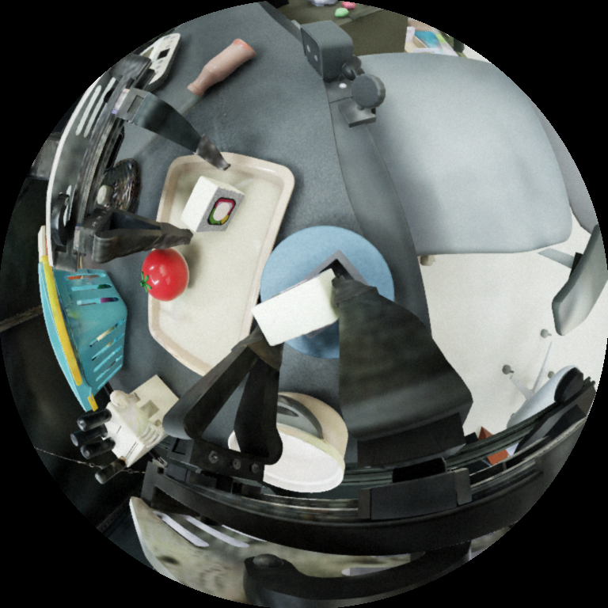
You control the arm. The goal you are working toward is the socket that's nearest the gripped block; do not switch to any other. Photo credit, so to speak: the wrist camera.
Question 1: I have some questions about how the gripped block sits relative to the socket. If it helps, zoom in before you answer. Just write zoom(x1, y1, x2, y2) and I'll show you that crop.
zoom(240, 220, 390, 370)
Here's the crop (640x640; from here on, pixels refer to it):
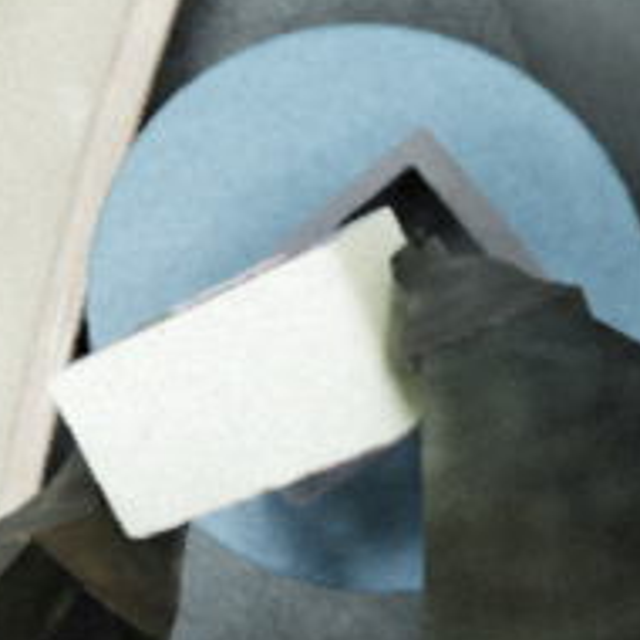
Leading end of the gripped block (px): (305, 328)
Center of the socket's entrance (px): (355, 329)
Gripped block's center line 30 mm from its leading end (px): (229, 395)
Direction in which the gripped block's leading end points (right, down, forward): [0.30, -0.27, 0.91]
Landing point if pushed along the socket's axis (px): (315, 317)
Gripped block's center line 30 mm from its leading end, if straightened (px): (241, 394)
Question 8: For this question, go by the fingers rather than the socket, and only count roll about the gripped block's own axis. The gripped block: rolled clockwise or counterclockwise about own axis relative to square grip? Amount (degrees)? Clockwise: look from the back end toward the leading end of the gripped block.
Clockwise, 1 degree
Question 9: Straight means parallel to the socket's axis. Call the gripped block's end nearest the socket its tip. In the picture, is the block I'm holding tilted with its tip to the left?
No
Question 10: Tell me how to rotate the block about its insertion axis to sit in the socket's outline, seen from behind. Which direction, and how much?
Counterclockwise, 15 degrees
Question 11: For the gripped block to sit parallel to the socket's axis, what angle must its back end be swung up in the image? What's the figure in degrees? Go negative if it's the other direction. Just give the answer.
0
